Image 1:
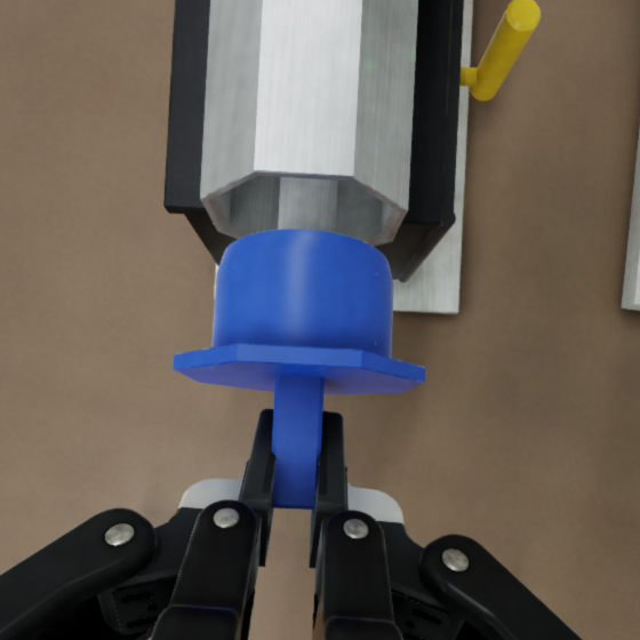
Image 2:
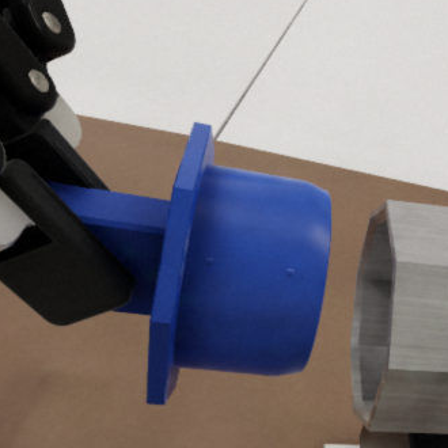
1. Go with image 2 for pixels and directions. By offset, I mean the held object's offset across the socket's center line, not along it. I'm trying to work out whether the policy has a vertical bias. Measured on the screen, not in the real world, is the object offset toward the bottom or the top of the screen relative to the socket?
Top

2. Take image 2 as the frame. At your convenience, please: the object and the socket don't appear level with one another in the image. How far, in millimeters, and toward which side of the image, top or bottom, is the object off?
Toward the top, 7 mm

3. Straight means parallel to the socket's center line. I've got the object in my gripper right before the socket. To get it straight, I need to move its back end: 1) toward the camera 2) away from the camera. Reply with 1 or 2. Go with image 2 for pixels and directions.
2

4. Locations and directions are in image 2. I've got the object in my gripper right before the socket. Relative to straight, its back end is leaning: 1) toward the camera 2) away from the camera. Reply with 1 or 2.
1

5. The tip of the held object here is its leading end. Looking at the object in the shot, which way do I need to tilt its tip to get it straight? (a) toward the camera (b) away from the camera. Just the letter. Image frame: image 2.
a

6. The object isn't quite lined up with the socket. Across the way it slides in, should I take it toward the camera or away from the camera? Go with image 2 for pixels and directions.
away

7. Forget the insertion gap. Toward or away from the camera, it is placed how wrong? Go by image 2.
Too much toward the camera

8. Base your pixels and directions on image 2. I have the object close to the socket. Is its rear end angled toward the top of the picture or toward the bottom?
Top
